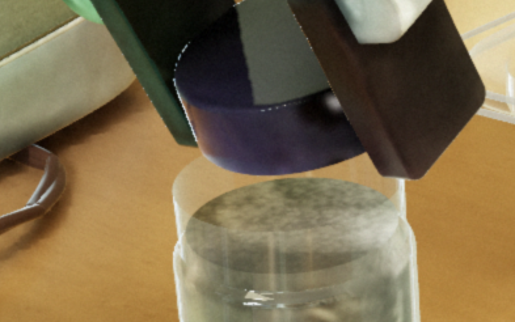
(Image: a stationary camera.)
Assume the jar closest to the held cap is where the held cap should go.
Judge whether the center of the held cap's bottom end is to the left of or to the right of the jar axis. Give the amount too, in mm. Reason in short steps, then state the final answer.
Bottom at [321, 99], jar at [291, 222]
Gap along the axis ≈ 19.2 mm
Pushed straight on, it lands at [328, 200]
Its miss has a component of 38.9 px to the right
Scale that way ≈ 5.79 px/mm
Offset = 38.9 / 5.79 = 6.7 mm
So: Right, 6.7 mm
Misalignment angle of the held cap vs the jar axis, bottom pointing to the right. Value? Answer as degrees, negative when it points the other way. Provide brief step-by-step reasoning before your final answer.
Bottom at [321, 99]
10 mm back along its center line: [303, 49]
If it were straight, that would be at [317, 43]
The difference has a component of 13.8 px to the left
At about 6.03 px/mm, that's 13.8 / 6.03 = 2.3 mm
Its tail end leans asin(2.3 / 10) = 13° that way, so its bottom points to the right
So: 13
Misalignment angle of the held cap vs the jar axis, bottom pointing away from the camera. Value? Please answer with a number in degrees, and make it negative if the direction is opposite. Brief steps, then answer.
If it were straight, the held cap would be seen about 68° from end-on
It's seen about 61° from end-on
Its tail end leans 68 - 61 = 7° nearer to the camera, so its bottom points further from the camera
So: 7
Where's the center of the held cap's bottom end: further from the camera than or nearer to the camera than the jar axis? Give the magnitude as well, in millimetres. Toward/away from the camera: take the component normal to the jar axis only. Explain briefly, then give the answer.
Bottom at [321, 99], jar at [291, 222]
Gap along the axis ≈ 19.2 mm
Pushed straight on, it lands at [328, 200]
Its miss has a component of 19.2 px further from the camera
Scale that way ≈ 2.54 px/mm
Offset = 19.2 / 2.54 = 7.6 mm
So: Further, 7.6 mm
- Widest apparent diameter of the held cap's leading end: 264 px
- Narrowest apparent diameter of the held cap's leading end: 126 px
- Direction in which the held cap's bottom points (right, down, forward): [0.34, 0.78, 0.52]
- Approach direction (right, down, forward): [0.12, 0.88, 0.46]
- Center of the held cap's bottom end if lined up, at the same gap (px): [282, 120]
